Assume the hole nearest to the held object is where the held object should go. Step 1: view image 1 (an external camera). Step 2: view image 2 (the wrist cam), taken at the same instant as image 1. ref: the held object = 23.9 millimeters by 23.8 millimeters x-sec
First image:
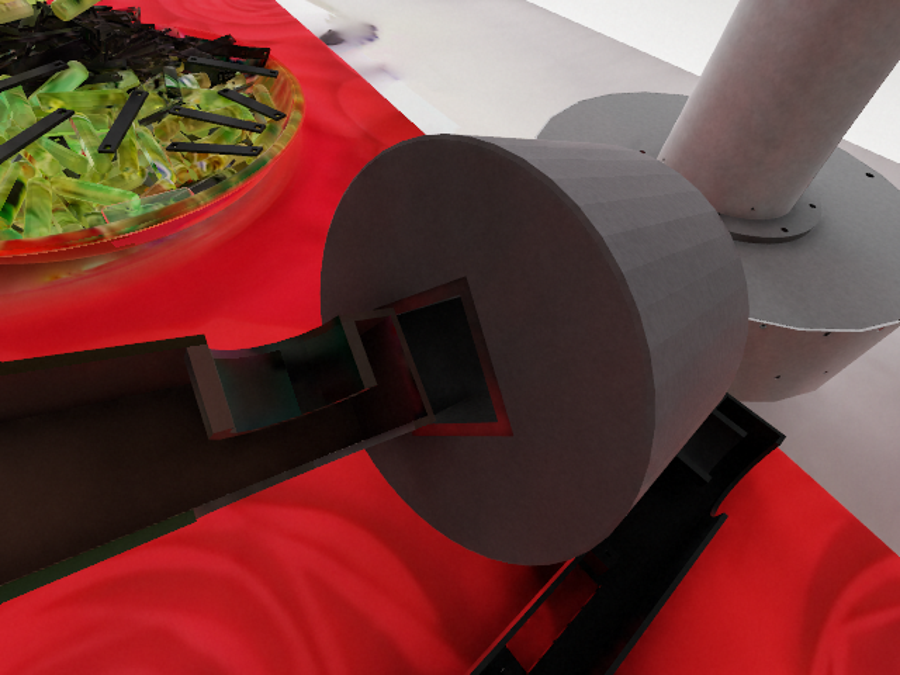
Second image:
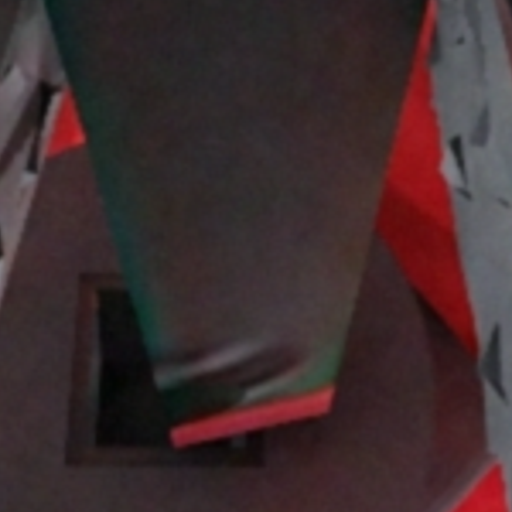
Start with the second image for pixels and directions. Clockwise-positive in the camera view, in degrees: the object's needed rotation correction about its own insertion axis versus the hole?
11°
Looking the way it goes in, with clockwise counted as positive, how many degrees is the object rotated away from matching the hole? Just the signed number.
-11
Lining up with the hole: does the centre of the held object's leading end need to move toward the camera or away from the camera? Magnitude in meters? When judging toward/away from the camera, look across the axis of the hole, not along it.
0.0011 m toward
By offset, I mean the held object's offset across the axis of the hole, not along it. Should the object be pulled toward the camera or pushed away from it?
pulled
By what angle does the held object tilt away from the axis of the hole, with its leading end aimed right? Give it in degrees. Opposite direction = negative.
4
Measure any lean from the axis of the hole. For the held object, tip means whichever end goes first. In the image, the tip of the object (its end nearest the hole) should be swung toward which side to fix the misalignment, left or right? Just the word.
left
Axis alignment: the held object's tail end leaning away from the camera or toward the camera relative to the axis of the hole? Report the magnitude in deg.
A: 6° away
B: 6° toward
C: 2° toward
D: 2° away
B
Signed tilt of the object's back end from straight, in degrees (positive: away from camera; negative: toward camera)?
-6°
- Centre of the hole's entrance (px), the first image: (436, 366)
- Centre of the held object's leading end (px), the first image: (380, 381)
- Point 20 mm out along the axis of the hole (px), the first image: (356, 399)
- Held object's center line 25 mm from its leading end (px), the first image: (269, 413)
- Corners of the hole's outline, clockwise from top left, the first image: (383, 318), (459, 294), (498, 422), (416, 424)
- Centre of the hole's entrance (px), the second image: (167, 364)
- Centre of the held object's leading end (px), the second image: (236, 349)
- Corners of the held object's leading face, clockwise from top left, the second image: (149, 291), (291, 261), (327, 411), (174, 447)
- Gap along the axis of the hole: 0.0071 m
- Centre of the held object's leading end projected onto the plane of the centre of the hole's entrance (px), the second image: (233, 365)
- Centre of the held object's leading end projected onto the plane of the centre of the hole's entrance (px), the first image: (405, 370)
